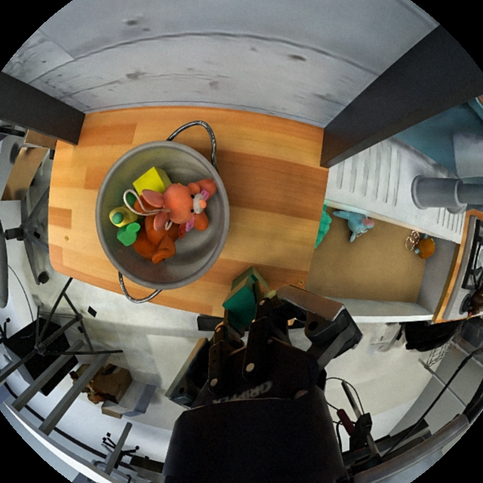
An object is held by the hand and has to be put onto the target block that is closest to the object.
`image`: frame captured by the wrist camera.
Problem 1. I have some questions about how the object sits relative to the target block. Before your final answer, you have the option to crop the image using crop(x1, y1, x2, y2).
crop(200, 240, 300, 340)
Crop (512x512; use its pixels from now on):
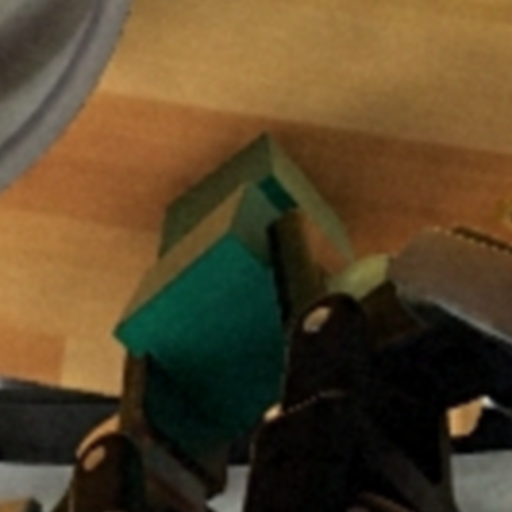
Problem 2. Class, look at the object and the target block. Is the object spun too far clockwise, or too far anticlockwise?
anticlockwise
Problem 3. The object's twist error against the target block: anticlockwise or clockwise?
The twist error is anticlockwise.
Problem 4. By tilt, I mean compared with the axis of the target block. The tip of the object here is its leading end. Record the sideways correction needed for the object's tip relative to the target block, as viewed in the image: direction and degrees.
Left, 7°
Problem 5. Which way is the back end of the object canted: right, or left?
It's canted left.
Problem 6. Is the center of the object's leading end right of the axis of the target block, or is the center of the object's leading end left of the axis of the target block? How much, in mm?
2.5 mm left
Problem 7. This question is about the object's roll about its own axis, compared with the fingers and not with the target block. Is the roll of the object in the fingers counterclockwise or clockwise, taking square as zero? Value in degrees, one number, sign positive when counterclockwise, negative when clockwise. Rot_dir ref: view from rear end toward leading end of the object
6
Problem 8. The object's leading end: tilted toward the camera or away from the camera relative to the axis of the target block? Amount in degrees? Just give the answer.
3° away
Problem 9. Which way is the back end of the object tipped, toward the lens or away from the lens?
Toward the lens
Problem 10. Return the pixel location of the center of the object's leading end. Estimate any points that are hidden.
(247, 278)
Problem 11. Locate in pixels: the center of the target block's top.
(259, 270)
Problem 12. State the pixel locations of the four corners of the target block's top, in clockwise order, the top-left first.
(156, 258), (273, 174), (361, 280), (245, 358)
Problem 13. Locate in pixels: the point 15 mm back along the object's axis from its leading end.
(238, 309)
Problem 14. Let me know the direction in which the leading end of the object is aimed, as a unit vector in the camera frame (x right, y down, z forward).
[0.14, -0.14, 0.98]
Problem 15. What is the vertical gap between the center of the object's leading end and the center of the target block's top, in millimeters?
3.9
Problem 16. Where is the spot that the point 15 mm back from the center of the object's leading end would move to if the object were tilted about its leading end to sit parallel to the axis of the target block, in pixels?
(249, 312)
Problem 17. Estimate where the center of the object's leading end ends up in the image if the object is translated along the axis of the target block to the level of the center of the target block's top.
(246, 270)
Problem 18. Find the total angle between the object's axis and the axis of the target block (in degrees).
8
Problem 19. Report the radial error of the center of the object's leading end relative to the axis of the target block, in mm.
2.5
